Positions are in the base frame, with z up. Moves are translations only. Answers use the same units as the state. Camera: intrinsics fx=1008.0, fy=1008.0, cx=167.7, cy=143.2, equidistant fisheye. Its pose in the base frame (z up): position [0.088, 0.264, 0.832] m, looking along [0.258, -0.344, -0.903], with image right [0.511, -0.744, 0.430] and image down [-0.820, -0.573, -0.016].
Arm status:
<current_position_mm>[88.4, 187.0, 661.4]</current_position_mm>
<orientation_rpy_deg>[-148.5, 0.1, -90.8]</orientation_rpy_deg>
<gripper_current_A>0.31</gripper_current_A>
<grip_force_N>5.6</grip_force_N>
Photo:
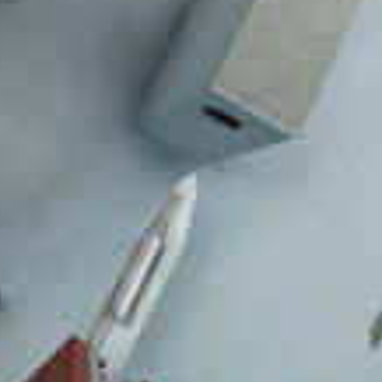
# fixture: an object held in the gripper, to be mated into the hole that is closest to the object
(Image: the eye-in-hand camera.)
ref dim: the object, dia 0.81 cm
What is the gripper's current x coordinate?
88.4 mm

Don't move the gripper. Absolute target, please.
[88.4, 187.0, 661.4]
